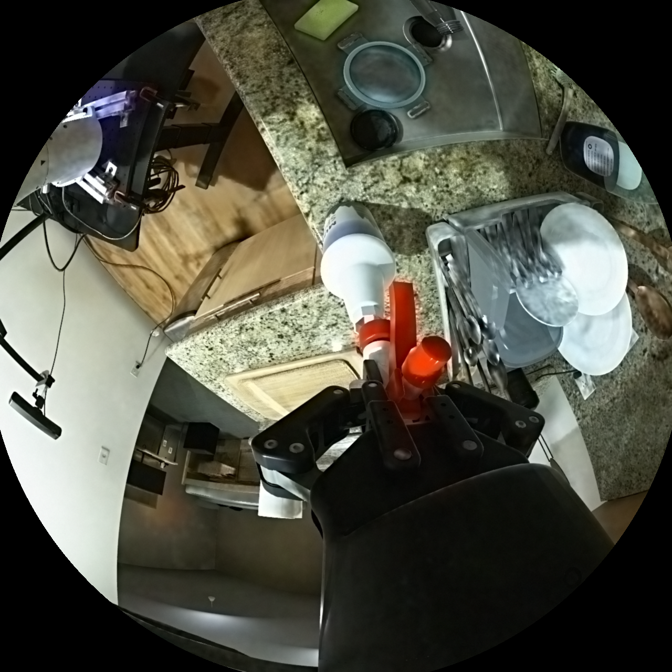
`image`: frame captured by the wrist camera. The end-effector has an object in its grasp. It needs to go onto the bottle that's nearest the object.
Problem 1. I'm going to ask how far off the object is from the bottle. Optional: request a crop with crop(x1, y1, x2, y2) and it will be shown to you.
crop(320, 290, 430, 400)
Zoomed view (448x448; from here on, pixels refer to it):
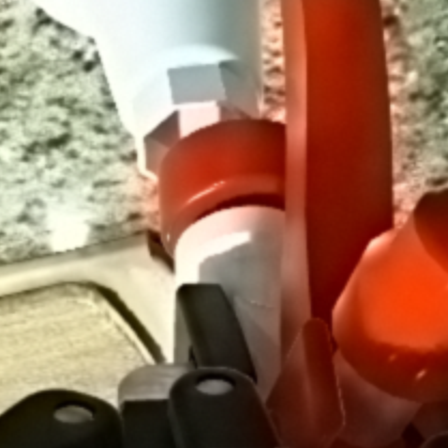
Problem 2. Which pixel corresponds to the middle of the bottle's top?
(200, 148)
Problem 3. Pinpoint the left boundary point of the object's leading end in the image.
(157, 188)
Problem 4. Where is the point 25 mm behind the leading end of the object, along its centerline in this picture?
(253, 280)
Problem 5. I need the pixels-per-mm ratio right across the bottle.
4.9
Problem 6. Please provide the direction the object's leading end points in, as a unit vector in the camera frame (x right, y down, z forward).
[0.01, -0.77, 0.64]
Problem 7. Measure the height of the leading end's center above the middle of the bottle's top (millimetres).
10
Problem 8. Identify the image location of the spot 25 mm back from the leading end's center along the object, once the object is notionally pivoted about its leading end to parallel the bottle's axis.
(259, 275)
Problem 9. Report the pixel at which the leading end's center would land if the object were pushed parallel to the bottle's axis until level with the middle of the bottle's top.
(232, 141)
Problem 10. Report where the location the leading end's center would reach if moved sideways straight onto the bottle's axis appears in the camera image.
(206, 183)
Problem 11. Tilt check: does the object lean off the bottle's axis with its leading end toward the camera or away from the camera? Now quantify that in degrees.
2.5° toward
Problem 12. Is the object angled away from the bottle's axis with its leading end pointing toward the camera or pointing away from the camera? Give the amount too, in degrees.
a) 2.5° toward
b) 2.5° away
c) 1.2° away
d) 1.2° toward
a
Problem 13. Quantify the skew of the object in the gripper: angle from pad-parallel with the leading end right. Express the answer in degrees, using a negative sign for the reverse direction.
0.8
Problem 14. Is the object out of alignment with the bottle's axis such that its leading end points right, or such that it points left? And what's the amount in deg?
3.0° right
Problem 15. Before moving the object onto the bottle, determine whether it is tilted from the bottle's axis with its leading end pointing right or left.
Right
